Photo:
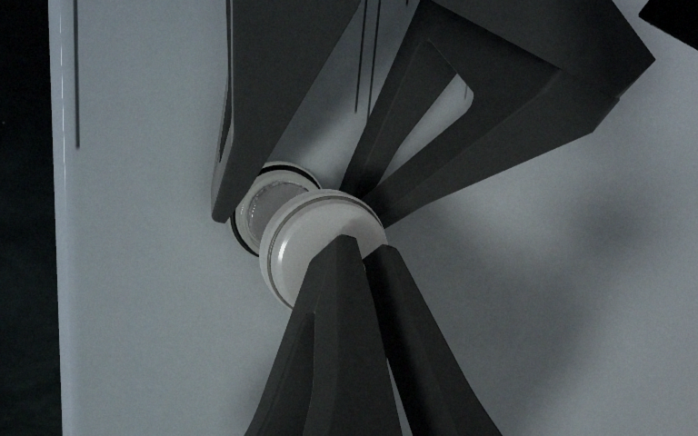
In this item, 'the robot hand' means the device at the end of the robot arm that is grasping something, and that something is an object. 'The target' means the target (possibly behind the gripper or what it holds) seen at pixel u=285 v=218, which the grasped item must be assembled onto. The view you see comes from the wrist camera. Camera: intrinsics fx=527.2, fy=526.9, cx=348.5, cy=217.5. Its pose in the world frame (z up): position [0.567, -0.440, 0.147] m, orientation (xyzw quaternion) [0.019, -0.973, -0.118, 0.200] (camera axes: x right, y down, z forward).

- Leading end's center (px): (321,250)
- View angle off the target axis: 21 deg
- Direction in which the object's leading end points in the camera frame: [-0.36, -0.22, 0.91]
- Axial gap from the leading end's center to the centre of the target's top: 26 mm
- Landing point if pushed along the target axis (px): (289,223)
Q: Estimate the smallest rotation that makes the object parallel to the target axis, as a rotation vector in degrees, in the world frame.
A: [-1, -1, 0]
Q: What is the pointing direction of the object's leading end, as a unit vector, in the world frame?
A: [-0.02, 0.02, -1.00]
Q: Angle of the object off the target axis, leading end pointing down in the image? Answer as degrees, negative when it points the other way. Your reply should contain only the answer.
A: 1
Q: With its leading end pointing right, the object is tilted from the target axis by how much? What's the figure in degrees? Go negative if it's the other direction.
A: 1
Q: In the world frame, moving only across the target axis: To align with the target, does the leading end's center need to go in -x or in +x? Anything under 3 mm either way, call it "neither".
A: neither
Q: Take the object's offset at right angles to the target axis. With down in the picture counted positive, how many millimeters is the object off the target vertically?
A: 2 mm
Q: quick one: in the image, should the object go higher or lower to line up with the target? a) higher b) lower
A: a
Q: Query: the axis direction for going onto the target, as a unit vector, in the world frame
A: [0.00, 0.00, -1.00]
